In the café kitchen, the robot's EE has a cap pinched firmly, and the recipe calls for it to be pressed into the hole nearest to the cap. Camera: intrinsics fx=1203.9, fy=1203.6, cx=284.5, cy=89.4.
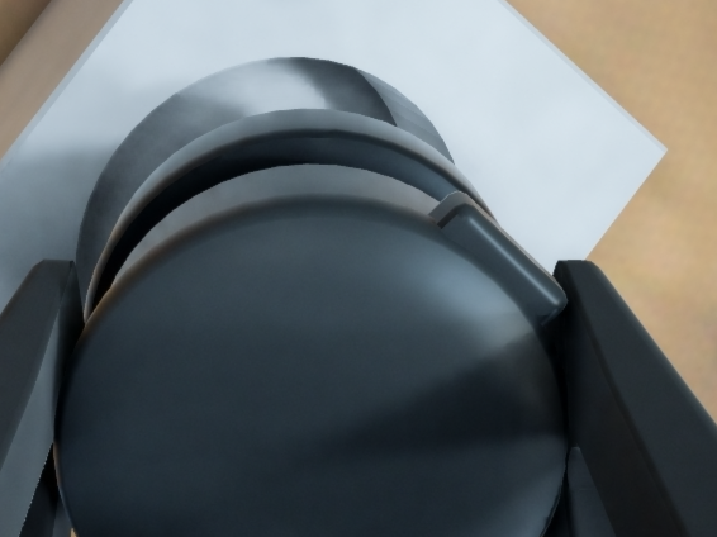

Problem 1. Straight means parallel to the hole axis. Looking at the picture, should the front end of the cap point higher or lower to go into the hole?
higher

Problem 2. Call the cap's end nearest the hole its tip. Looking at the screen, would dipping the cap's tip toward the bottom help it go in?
No

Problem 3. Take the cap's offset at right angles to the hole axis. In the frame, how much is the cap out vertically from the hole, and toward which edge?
3 mm, toward the bottom edge

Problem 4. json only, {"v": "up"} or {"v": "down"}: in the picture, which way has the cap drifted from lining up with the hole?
{"v": "down"}

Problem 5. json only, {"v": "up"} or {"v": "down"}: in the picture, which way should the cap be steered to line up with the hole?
{"v": "up"}

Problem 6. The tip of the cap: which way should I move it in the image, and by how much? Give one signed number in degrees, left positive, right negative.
16°

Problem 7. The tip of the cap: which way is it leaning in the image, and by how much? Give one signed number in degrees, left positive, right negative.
-16°

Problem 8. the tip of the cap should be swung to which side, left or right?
left
